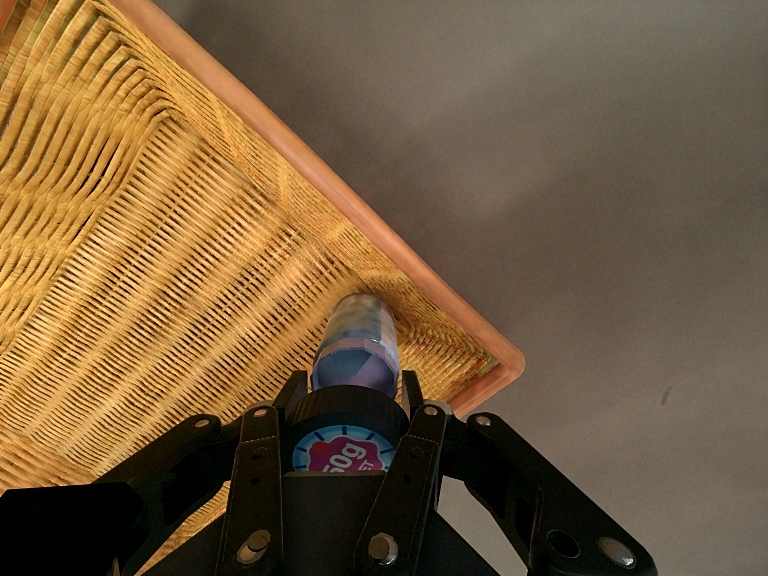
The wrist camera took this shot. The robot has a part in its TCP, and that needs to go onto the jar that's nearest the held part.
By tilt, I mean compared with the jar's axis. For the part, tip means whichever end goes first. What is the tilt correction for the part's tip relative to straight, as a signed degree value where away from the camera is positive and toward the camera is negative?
+5°

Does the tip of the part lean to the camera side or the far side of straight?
It leans to the camera side, by 5°.

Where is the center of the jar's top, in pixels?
(354, 385)

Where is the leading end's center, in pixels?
(348, 432)

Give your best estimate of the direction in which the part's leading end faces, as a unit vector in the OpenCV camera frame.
[-0.01, -0.40, 0.92]

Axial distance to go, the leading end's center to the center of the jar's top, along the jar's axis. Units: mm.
30 mm

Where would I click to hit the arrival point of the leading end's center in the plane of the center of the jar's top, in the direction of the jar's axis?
(354, 386)

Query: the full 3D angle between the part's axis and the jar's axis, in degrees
5°
